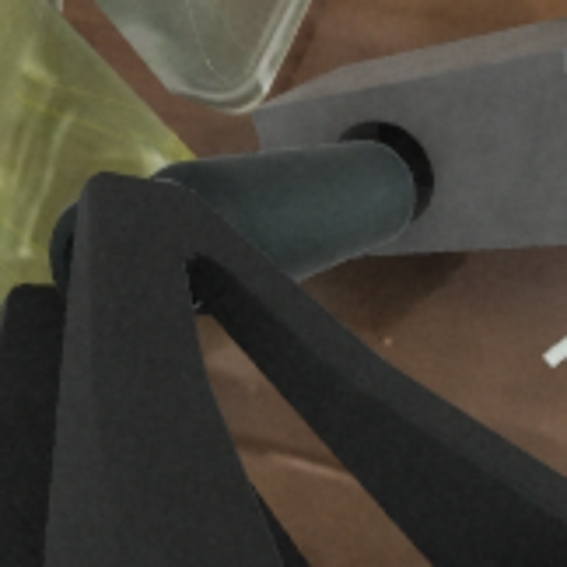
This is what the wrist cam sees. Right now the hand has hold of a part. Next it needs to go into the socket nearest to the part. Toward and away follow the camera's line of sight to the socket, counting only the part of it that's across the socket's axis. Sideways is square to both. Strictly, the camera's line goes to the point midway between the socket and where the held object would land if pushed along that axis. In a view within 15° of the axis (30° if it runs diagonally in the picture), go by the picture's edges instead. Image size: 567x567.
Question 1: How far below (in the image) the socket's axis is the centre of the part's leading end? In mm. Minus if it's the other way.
1
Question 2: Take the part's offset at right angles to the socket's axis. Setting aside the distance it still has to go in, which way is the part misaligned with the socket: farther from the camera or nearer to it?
Farther
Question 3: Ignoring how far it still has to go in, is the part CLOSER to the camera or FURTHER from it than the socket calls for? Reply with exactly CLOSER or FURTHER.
FURTHER
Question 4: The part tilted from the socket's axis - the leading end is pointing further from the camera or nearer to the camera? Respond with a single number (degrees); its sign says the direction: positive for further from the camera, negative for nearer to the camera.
9
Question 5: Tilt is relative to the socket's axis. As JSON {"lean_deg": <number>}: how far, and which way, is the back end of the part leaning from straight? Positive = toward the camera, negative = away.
{"lean_deg": 9}
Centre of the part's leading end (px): [367, 193]
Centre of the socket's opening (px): [380, 176]
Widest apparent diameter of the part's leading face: 105 px
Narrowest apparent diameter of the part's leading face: 94 px
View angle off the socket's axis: 31 degrees
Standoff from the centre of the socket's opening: 3 mm
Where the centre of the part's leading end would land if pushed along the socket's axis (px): [372, 189]
